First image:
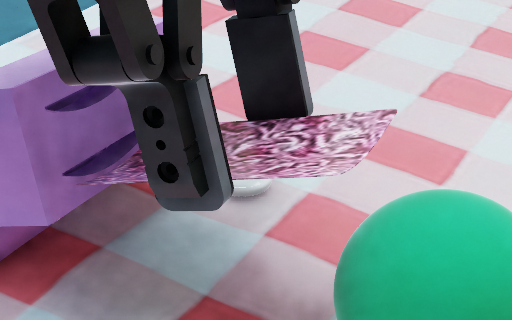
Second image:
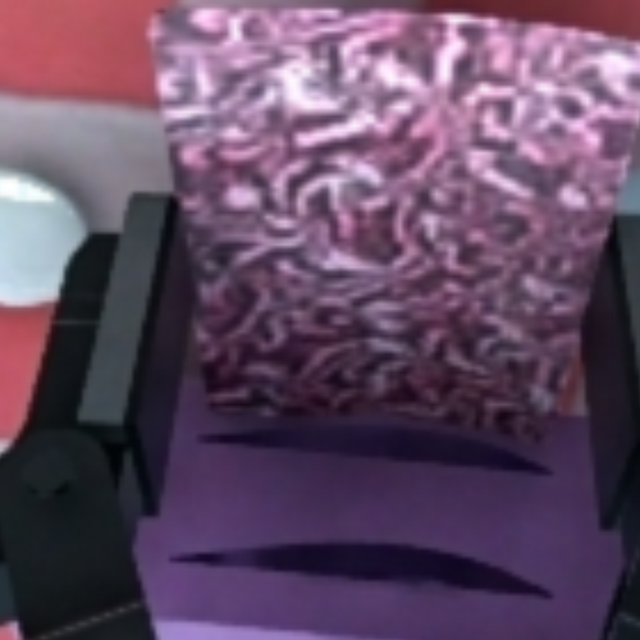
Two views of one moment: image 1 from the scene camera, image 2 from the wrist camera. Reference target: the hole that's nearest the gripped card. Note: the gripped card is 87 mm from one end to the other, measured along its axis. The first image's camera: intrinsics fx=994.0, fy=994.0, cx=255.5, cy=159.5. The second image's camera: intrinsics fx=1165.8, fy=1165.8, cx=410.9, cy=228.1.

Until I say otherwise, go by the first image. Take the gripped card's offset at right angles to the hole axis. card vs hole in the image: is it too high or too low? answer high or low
low

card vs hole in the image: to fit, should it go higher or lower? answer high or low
high

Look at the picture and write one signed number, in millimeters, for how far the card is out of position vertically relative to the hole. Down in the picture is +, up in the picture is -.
+2.6 mm
